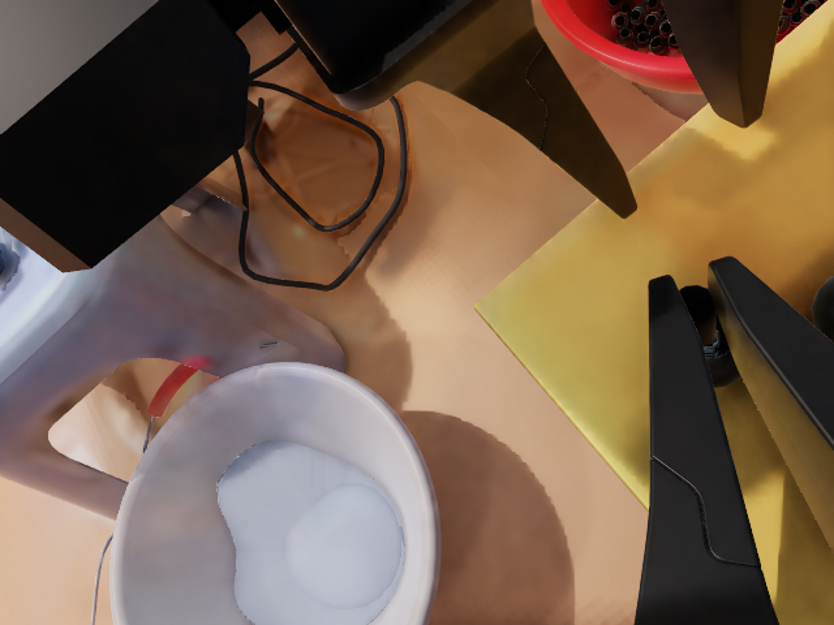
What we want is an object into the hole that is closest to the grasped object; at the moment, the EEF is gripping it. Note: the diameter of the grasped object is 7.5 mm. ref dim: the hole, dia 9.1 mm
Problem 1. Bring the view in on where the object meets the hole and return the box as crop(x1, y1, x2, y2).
crop(610, 270, 760, 420)
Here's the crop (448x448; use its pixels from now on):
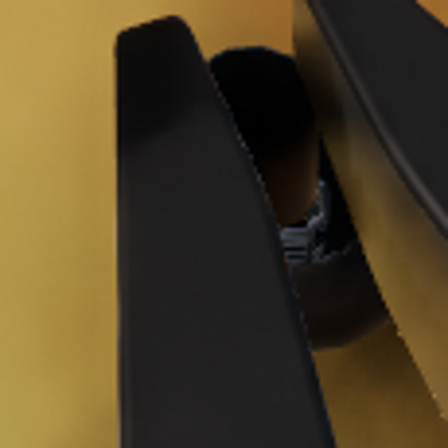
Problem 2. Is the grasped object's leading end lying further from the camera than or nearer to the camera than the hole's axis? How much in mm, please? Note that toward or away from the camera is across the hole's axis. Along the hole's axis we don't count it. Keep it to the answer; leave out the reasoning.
Nearer, 1 mm
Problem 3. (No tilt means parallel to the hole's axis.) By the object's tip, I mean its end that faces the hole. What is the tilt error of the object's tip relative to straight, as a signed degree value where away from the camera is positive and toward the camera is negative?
-9°
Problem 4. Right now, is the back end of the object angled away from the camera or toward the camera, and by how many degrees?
Away from the camera, 9 degrees
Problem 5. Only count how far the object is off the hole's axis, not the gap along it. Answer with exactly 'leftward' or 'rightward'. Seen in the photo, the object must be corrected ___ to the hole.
rightward
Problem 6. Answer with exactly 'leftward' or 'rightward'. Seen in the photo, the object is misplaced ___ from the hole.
leftward
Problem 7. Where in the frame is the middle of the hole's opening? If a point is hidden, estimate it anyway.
(293, 197)
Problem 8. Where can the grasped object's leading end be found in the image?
(253, 186)
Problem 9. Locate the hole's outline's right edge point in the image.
(368, 196)
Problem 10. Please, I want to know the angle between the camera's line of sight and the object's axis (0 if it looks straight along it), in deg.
26°
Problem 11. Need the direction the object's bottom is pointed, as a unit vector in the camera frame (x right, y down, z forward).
[0.34, 0.46, 0.82]
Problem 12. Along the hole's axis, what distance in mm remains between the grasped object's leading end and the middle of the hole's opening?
4 mm
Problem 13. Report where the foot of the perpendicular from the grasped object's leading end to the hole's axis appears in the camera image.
(293, 178)
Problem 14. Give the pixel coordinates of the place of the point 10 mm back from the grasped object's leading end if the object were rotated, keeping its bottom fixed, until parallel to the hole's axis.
(250, 140)
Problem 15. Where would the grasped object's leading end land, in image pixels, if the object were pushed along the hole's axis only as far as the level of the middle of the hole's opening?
(254, 205)
